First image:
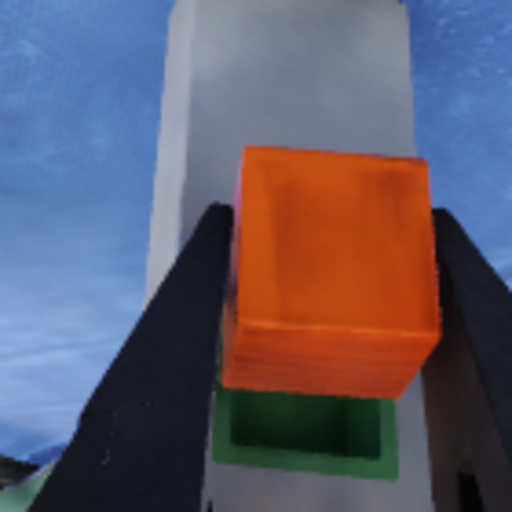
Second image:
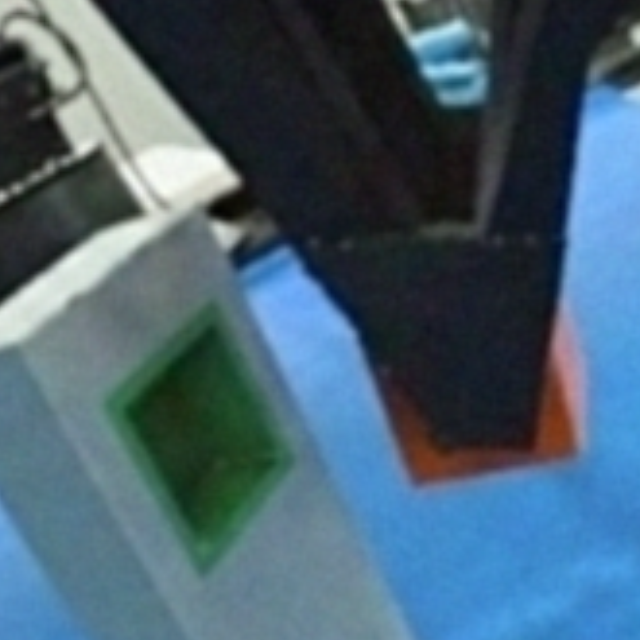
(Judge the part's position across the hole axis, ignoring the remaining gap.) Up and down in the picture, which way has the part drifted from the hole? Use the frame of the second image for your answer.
Up
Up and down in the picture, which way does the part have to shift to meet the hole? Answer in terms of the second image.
Down
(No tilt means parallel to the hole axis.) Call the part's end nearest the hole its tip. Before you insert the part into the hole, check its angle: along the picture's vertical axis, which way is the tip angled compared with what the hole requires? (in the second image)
Down
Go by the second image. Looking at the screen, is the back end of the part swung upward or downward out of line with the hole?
upward
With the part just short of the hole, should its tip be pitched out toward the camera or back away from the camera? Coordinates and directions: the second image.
Back away from the camera
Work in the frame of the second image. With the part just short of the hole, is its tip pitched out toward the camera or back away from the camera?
Out toward the camera
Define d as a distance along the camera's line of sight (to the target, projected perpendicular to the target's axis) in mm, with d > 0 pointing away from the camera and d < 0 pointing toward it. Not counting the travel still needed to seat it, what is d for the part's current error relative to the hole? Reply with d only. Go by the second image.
9.6
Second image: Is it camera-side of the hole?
No.
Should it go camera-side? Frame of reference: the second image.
Yes.
